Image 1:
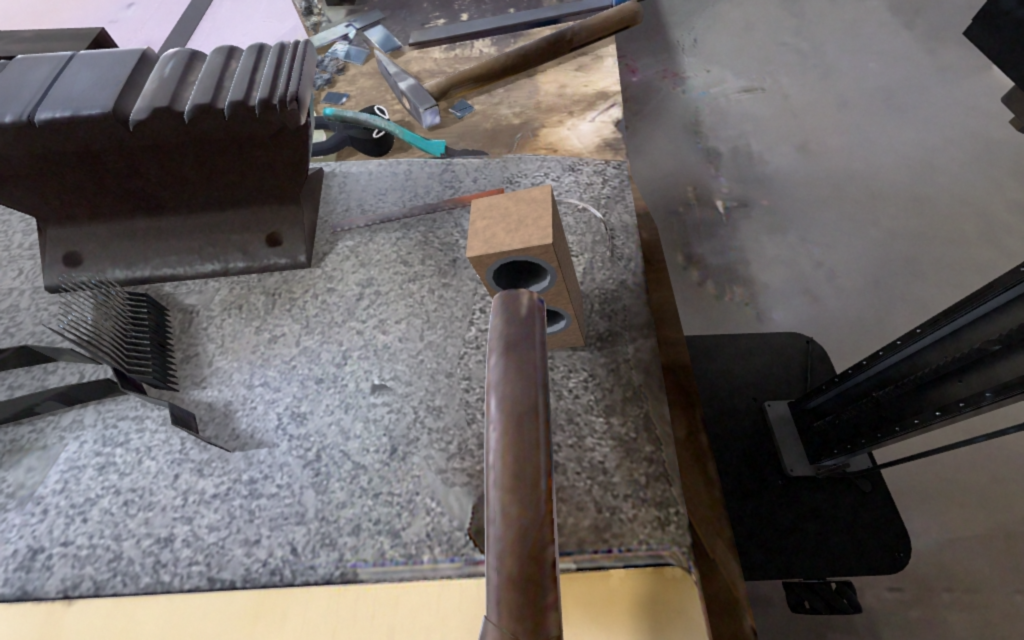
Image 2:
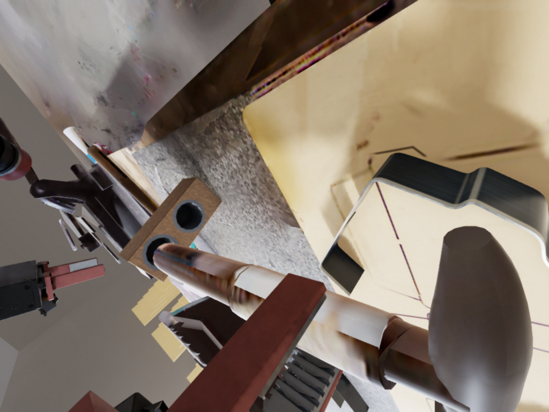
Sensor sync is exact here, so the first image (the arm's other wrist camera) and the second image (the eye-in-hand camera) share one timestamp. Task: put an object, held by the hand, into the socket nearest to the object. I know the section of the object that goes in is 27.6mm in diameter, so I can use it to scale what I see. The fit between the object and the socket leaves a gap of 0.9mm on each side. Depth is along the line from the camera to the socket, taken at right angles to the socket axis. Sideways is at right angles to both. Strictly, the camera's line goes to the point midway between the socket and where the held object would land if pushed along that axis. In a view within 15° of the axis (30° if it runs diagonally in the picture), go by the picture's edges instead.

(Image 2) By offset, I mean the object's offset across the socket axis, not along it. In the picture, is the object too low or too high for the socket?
It's too low in the picture.
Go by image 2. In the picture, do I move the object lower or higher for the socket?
Move it higher in the picture.
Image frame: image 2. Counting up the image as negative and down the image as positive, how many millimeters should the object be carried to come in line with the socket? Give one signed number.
-1.6 mm
